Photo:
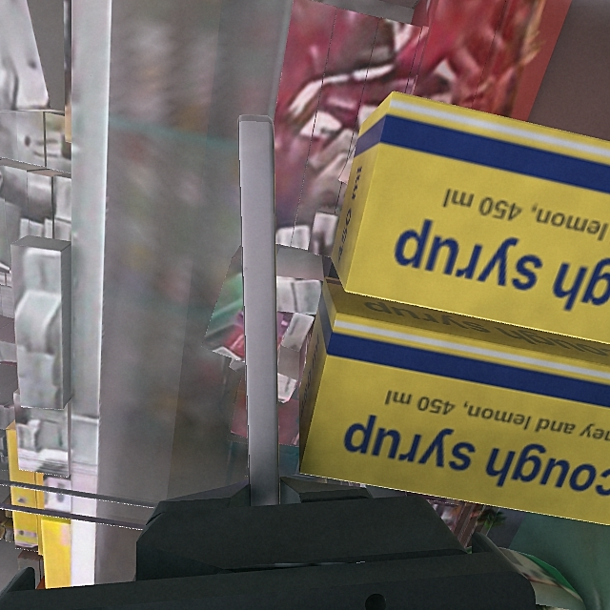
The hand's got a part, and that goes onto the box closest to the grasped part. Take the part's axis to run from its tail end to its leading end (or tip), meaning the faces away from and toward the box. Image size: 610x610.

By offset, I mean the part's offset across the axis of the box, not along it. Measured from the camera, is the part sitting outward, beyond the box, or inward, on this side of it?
Inward
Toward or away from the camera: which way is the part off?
Toward the camera
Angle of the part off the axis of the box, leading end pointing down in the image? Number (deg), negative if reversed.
-12
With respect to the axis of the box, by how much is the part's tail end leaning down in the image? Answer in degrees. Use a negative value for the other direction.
+12
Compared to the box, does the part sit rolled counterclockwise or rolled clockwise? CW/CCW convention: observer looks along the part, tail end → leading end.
counterclockwise
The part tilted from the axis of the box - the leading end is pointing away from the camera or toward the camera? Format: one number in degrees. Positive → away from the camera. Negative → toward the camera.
+1
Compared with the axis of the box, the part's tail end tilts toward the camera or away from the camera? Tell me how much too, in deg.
toward, 1°
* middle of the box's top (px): (313, 361)
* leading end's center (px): (275, 343)
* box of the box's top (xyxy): [298, 275, 336, 475]
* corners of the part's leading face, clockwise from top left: (275, 110), (281, 583), (275, 463), (270, 150)
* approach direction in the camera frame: [0.98, 0.19, 0.06]
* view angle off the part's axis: 89°
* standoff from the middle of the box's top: 0.0186 m
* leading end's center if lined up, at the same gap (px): (273, 354)
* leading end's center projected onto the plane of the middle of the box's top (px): (318, 351)
